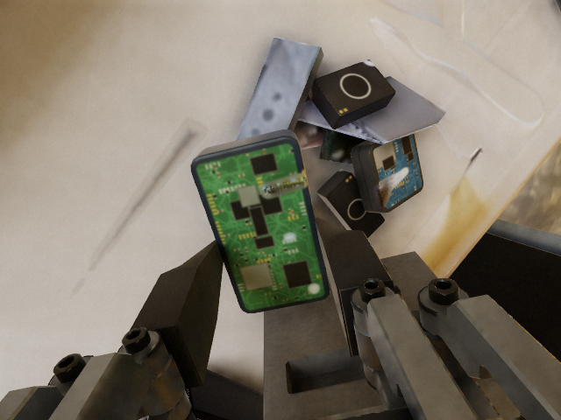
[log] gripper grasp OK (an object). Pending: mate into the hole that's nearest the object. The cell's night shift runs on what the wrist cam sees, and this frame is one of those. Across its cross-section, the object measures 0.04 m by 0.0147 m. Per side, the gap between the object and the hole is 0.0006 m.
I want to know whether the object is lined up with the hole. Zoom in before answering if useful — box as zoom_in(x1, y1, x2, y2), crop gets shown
zoom_in(130, 70, 480, 420)
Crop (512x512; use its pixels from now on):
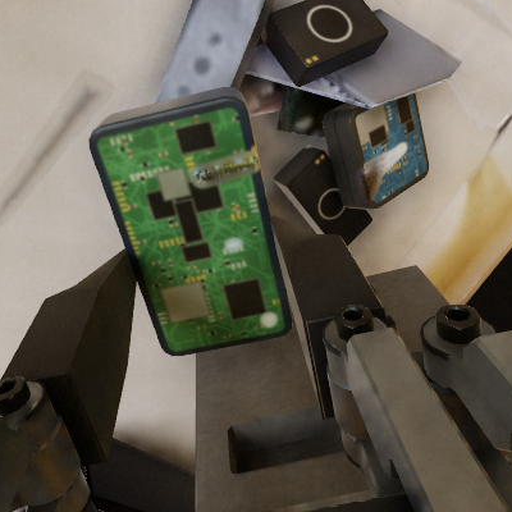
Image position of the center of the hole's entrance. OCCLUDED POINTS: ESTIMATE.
(300, 433)
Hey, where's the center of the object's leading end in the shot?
(229, 332)
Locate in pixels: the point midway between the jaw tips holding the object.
(203, 244)
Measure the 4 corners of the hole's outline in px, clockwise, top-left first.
(226, 426), (364, 396), (384, 442), (230, 475)
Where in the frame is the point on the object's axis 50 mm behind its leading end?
(187, 185)
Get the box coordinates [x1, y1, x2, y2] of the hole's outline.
[226, 396, 384, 475]
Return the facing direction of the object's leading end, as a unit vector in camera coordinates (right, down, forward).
[0.23, 0.89, 0.39]
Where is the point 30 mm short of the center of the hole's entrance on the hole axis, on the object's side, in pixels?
(280, 350)
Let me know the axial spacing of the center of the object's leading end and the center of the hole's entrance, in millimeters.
21.1 mm
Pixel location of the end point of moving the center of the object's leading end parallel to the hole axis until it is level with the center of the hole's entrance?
(244, 383)
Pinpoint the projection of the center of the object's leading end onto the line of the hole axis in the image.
(286, 377)
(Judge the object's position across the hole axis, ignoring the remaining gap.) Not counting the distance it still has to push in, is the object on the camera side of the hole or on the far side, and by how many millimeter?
On the far side, 23.9 mm.
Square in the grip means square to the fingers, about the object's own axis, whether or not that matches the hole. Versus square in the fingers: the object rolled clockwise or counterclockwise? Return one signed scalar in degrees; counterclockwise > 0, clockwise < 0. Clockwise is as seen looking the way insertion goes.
-2
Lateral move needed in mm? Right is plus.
12.5 mm
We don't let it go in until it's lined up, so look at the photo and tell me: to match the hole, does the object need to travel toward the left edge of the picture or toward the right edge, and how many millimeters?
Toward the right edge, 12.5 mm
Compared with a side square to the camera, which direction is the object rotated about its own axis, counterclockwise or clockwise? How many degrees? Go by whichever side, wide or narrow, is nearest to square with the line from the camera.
Clockwise, 9 degrees
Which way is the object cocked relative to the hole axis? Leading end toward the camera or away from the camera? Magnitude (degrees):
0 degrees
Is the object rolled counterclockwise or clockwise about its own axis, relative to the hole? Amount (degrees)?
Clockwise, 2 degrees
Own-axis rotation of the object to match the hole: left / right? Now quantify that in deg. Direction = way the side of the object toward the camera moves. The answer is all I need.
Right, 2 degrees
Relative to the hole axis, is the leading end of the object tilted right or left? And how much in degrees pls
0 degrees
